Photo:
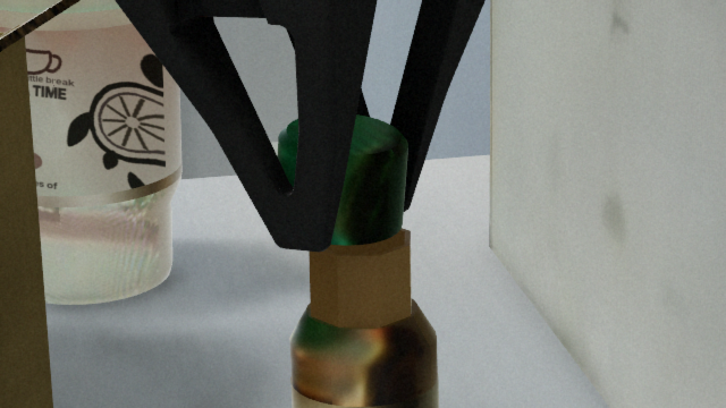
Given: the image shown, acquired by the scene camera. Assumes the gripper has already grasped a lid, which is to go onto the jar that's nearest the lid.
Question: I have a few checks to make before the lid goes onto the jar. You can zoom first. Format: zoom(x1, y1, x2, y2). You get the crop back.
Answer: zoom(210, 80, 470, 340)
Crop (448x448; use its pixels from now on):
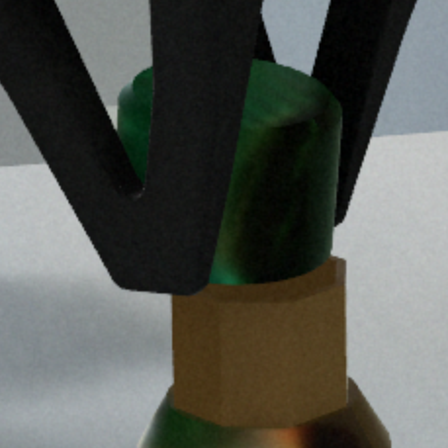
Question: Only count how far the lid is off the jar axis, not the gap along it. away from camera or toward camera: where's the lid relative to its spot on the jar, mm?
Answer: toward camera, 3 mm
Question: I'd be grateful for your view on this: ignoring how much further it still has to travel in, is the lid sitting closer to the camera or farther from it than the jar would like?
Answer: closer
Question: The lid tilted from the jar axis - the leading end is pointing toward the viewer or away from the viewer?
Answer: Away
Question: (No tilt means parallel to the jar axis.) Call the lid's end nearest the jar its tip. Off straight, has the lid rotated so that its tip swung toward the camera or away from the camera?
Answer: Away from the camera
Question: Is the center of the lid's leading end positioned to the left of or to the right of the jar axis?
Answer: Left
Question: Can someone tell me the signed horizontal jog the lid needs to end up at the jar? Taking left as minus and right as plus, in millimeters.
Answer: +5 mm
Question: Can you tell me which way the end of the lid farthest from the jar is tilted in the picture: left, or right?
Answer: Right
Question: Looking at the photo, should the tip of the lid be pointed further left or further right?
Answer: It should be pointed further right.
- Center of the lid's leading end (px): (221, 240)
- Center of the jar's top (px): (258, 271)
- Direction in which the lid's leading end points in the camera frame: [-0.08, 0.92, 0.39]
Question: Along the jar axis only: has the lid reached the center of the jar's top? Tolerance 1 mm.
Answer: No
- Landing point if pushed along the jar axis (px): (222, 279)
